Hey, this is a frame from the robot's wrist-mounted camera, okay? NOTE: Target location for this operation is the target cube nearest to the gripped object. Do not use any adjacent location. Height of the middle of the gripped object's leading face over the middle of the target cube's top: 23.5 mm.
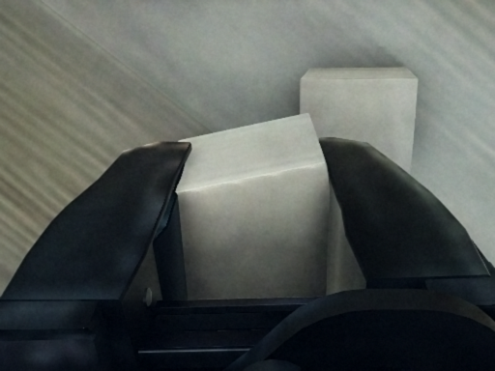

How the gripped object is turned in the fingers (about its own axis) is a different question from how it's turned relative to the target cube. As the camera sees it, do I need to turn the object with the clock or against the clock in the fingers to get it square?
with
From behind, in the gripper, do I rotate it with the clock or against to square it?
with
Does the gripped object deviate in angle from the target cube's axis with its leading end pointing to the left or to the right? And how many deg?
Left, 11°
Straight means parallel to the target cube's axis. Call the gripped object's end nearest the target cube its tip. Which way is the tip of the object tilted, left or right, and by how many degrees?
Left, 11 degrees
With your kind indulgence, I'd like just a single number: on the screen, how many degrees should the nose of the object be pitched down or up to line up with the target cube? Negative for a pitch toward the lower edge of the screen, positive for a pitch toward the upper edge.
-6°
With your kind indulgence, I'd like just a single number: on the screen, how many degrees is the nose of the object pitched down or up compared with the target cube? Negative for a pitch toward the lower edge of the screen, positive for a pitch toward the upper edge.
+6°
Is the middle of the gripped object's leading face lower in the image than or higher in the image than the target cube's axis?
Lower
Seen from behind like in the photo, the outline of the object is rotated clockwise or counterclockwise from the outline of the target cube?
counterclockwise
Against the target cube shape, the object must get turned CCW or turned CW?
CW
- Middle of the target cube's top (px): (355, 135)
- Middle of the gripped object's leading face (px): (256, 186)
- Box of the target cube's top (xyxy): [298, 77, 419, 190]
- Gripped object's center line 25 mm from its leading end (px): (256, 244)
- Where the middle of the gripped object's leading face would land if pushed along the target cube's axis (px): (272, 158)
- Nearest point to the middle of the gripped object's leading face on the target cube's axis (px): (355, 160)
